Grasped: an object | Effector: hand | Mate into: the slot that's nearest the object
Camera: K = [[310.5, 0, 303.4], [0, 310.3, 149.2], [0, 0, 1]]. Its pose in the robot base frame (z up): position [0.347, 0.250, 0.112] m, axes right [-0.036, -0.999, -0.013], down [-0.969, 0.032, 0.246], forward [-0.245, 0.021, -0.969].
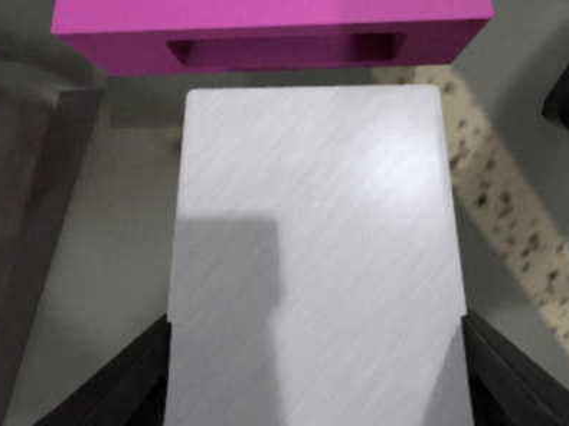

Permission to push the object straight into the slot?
Not yet. Move the object 8 mm left and 2 mm away from the camera. Then push it straight in.
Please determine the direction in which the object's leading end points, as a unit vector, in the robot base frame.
[0.88, -0.02, -0.47]
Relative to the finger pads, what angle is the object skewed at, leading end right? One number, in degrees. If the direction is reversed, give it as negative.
+1
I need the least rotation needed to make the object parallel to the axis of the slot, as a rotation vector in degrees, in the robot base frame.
[0, -1, 1]
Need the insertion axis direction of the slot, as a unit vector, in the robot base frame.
[0.89, 0.00, -0.46]
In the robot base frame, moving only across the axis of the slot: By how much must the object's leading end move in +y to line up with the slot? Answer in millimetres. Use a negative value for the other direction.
+8
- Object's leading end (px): [311, 94]
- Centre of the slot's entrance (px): [287, 51]
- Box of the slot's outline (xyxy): [162, 31, 409, 67]
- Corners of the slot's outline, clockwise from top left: [162, 40], [409, 31], [395, 60], [184, 67]
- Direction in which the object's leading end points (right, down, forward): [-0.01, -0.97, 0.24]
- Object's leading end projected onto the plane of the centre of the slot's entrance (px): [309, 47]
